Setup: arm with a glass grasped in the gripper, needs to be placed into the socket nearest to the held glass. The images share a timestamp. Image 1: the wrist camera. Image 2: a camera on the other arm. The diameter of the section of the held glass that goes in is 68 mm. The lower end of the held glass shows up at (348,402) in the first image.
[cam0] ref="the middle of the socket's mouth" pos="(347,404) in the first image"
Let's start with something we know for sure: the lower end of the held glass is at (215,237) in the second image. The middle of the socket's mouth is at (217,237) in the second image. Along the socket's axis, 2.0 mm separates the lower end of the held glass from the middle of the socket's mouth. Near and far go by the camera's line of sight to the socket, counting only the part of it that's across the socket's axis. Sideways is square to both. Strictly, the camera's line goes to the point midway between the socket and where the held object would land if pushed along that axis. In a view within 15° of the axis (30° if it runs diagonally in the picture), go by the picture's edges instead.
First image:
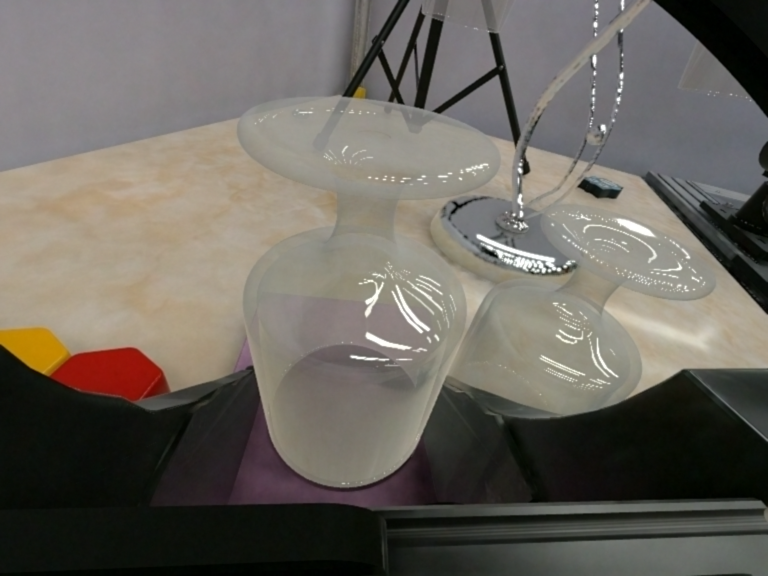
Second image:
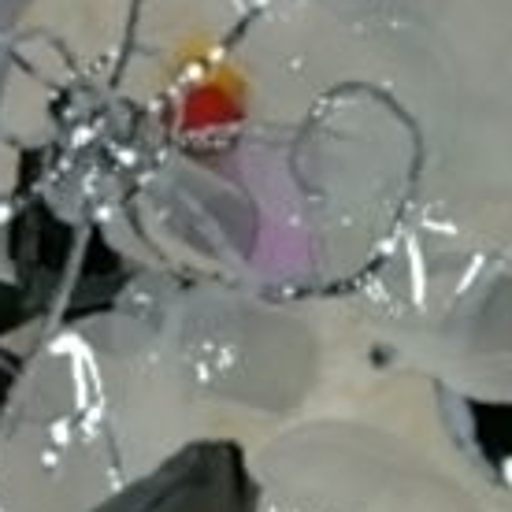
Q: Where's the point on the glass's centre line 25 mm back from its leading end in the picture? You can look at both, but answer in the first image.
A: (351,368)
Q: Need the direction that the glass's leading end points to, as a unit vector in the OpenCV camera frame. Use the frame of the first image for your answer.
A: [-0.12, 0.76, 0.64]
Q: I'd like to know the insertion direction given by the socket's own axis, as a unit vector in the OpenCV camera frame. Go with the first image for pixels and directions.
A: [-0.17, 0.76, 0.63]
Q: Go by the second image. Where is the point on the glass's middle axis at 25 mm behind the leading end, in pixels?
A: (188,223)
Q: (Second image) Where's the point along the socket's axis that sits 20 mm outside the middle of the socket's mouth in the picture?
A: (196,228)
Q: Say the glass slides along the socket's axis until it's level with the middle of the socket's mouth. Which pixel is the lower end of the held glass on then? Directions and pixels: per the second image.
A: (217,238)
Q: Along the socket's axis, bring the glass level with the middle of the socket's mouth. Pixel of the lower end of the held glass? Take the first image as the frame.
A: (348,404)
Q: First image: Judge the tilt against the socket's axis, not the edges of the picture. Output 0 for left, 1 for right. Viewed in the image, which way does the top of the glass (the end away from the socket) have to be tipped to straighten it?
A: 1
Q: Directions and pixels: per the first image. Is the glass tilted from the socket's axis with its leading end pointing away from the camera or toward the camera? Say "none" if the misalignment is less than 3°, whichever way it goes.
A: none
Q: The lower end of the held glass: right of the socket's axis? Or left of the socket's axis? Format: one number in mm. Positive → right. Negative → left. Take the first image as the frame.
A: 0.3
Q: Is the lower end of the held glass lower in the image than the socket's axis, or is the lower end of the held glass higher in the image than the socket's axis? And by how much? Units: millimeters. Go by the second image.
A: lower, 0.2 mm
